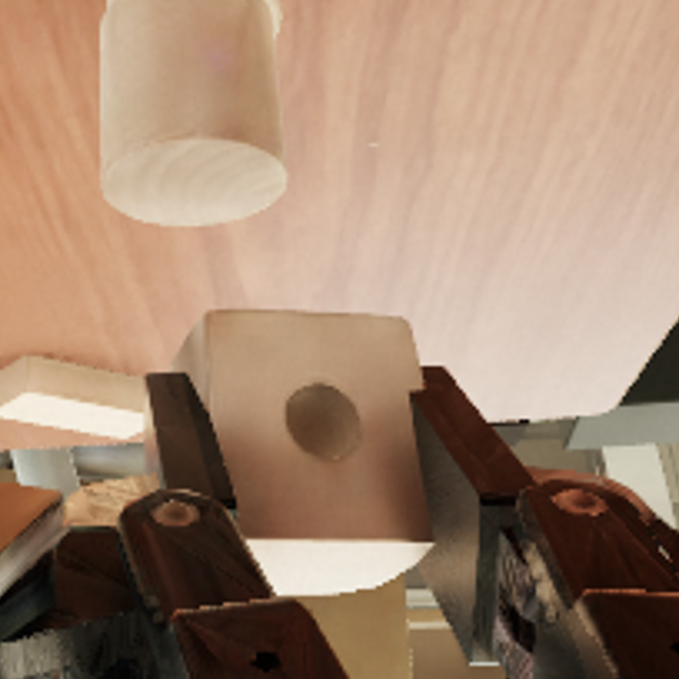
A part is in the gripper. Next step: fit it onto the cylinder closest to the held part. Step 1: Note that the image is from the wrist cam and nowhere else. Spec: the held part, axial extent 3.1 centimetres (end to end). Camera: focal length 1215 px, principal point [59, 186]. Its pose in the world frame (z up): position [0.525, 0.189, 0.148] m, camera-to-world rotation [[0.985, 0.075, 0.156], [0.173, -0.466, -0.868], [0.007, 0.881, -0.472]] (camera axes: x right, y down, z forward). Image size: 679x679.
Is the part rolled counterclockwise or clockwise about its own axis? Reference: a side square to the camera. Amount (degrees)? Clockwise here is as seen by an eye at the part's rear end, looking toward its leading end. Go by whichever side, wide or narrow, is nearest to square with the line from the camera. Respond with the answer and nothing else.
20° clockwise
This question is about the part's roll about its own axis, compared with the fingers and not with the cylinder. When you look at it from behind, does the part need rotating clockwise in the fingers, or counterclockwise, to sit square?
counterclockwise
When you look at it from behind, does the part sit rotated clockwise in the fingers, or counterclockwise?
clockwise
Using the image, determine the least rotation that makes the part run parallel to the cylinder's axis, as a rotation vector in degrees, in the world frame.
[2, 0, 0]
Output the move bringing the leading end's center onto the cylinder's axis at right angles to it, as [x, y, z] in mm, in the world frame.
[-9.0, -4.1, 0.0]
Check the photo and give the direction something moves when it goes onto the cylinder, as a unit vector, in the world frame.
[0.00, 0.00, -1.00]
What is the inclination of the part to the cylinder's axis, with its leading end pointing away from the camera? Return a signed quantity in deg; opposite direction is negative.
2
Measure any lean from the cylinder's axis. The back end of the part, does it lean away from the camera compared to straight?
No
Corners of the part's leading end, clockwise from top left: [200, 304], [412, 314], [338, 392], [153, 386]
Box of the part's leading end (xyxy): [153, 304, 412, 392]
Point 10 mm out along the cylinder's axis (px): [198, 245]
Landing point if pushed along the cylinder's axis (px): [258, 178]
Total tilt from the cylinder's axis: 2°
